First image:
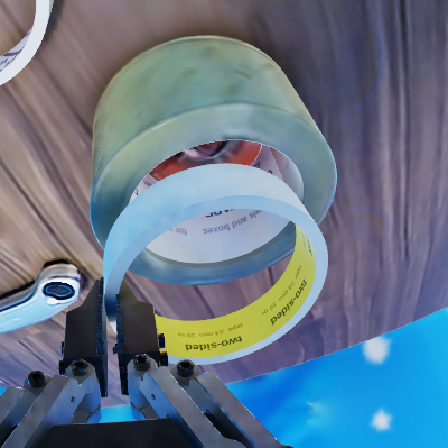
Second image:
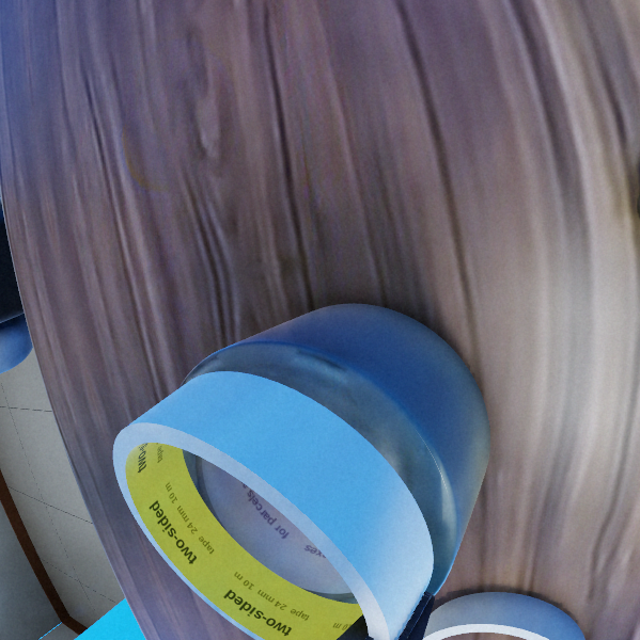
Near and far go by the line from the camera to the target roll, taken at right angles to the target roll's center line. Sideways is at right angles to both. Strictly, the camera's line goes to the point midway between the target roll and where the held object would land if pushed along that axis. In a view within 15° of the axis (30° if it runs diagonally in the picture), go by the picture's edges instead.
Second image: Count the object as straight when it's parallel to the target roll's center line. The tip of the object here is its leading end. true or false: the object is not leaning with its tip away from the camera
true
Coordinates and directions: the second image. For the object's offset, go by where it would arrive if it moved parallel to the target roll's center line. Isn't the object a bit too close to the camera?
Yes
